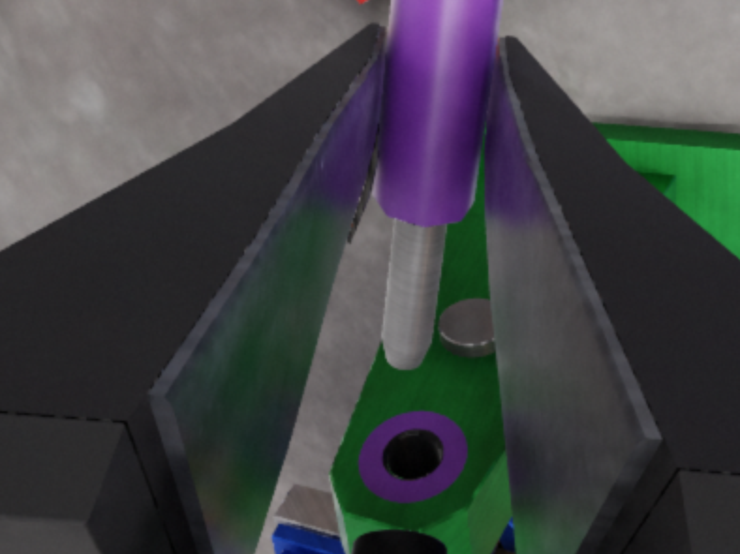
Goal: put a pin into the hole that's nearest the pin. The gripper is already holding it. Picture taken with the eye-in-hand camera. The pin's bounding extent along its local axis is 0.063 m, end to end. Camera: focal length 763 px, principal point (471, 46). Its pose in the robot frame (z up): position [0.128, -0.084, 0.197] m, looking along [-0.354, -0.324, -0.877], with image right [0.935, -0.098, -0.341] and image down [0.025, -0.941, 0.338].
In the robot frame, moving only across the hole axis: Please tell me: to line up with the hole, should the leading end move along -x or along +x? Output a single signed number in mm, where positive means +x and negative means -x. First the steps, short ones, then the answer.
Move right ≈ -0.9 mm, along [0.86, -0.01, -0.51]
Move to the far side ≈ -2.7 mm, along [-0.51, -0.01, -0.86]
x: -0.9 × 0.86 + -2.7 × -0.51 = 0.6 mm
Answer: 0.6

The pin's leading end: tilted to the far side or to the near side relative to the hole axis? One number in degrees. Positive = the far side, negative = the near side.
3

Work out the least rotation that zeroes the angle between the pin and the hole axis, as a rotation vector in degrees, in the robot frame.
[4, 0, 12]

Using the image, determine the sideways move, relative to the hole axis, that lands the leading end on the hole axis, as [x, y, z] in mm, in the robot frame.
[0.6, 0.0, 2.8]

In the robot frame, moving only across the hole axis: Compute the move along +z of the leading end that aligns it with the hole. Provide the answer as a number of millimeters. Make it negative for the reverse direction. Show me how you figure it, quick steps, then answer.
Move right ≈ -0.9 mm, along [0.86, -0.01, -0.51]
Move to the far side ≈ -2.7 mm, along [-0.51, -0.01, -0.86]
z: -0.9 × -0.51 + -2.7 × -0.86 = 2.8 mm
Answer: 2.8

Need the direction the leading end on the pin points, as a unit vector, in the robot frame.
[-0.21, -0.98, 0.08]

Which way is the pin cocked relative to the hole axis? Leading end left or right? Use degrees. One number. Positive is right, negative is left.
-12

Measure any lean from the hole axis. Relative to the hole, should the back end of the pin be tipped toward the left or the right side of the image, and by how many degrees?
Toward the left side, 12 degrees

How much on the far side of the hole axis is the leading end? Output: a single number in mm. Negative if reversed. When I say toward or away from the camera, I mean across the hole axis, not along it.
2.7

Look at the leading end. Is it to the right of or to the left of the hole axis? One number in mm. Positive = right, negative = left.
0.9
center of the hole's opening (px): (413, 454)
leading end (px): (404, 358)
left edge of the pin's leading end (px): (383, 358)
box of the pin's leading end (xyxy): [383, 343, 424, 373]
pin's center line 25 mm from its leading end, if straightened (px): (384, 222)
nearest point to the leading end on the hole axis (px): (400, 370)
